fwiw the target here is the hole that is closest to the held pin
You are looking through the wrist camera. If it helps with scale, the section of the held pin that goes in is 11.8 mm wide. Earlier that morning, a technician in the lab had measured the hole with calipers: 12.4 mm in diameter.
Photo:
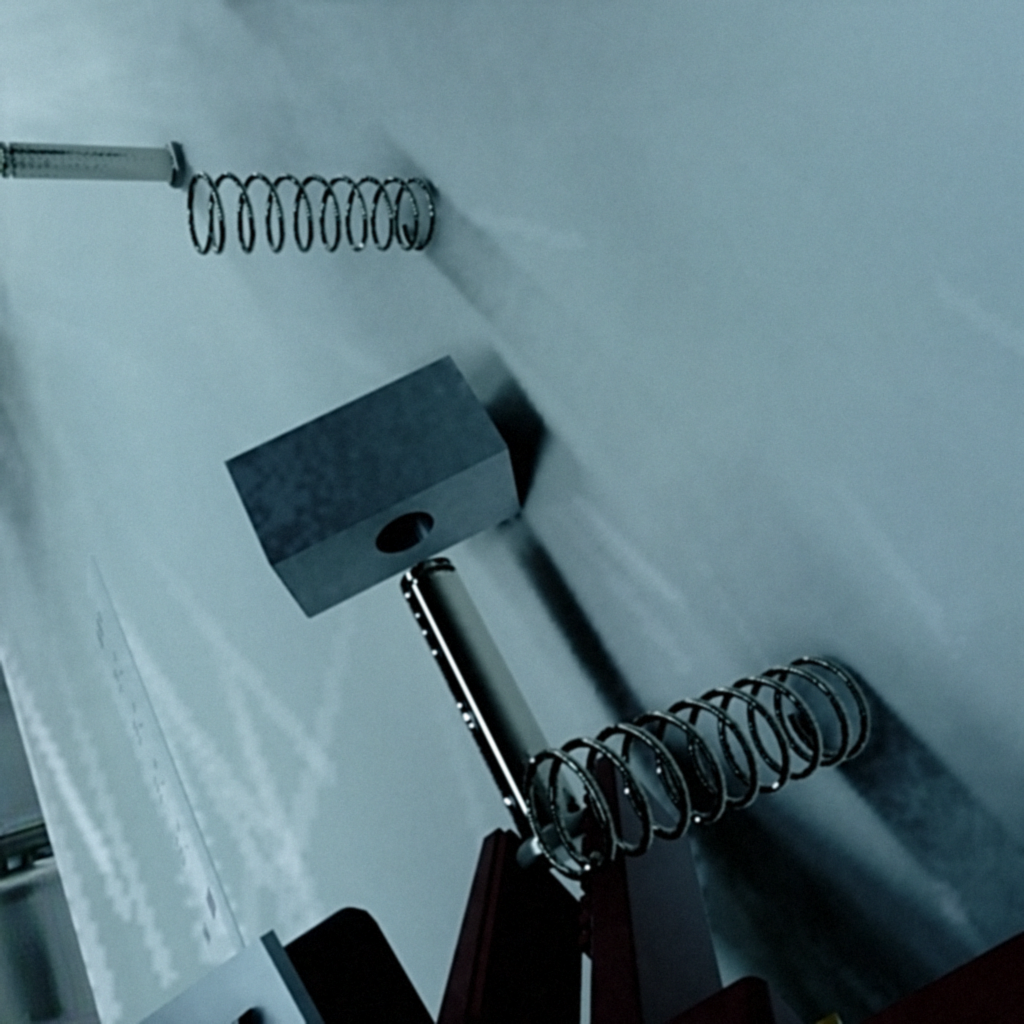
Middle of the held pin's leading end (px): (426, 574)
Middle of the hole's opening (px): (405, 532)
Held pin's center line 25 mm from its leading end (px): (479, 680)
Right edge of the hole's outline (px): (433, 518)
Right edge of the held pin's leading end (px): (452, 560)
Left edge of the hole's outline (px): (377, 547)
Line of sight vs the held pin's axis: 62°
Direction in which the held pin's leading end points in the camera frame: [-0.44, -0.76, 0.48]
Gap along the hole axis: 7 mm
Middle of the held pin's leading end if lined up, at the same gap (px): (420, 562)
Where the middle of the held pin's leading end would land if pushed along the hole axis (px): (410, 545)
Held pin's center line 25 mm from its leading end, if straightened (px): (481, 679)

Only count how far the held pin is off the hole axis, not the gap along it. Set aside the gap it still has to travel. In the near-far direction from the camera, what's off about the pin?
It's too far from the camera.

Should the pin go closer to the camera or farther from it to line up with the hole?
Closer

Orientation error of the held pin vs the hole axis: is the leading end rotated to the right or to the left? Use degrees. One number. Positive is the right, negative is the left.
1

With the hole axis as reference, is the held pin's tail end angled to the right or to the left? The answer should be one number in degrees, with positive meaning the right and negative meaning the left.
-1
